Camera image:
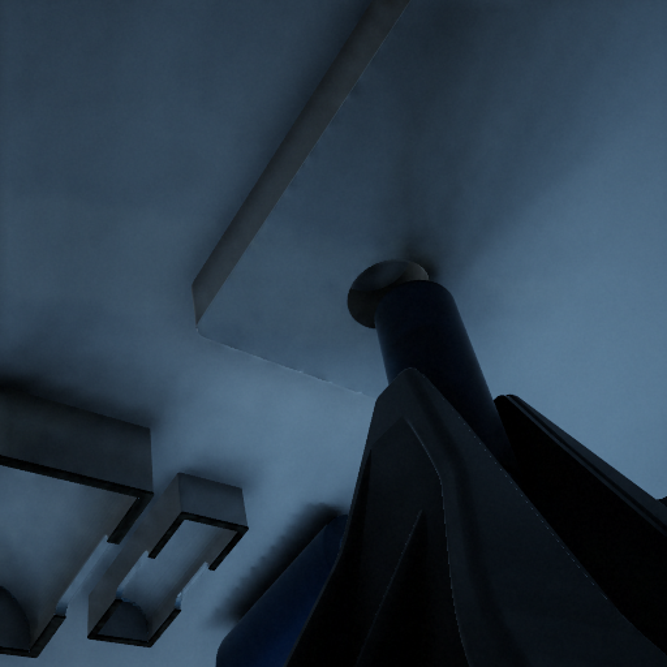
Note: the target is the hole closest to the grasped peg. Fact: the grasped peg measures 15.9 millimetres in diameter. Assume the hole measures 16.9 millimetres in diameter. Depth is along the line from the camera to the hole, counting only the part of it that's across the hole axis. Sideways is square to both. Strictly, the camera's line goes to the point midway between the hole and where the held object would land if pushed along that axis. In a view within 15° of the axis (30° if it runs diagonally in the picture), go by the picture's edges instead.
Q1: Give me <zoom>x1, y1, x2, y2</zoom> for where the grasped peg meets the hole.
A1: <zoom>290, 160, 560, 430</zoom>
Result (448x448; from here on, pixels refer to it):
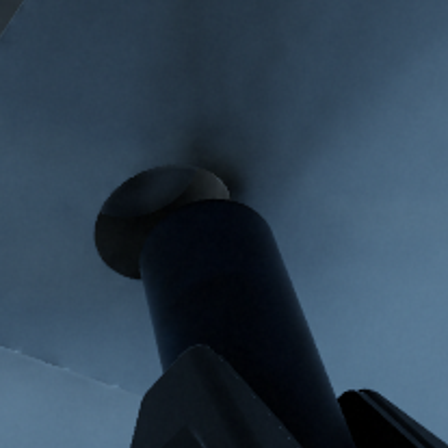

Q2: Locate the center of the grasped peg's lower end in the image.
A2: (207, 255)

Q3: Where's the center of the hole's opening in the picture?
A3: (164, 224)

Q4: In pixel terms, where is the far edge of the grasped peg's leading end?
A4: (229, 306)

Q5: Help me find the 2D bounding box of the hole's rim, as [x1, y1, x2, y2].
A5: [95, 165, 232, 280]

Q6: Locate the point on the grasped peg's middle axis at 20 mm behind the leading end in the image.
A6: (238, 360)

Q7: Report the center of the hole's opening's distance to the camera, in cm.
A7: 16.1 cm

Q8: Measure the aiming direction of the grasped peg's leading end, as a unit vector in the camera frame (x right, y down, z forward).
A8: [-0.08, -0.56, 0.82]

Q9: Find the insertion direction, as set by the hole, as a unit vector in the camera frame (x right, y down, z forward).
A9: [-0.21, -0.62, 0.75]

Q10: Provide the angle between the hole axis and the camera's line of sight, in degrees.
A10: 40°

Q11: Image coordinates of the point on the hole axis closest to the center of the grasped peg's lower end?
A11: (182, 266)

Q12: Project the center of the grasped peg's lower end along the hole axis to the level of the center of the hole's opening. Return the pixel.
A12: (187, 214)

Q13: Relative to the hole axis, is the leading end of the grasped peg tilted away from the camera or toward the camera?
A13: away

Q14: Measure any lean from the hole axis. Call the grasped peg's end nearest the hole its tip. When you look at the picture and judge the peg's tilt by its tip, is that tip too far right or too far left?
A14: The tip is too far right.

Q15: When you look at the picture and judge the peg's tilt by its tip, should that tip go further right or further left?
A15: The tip should go further left.
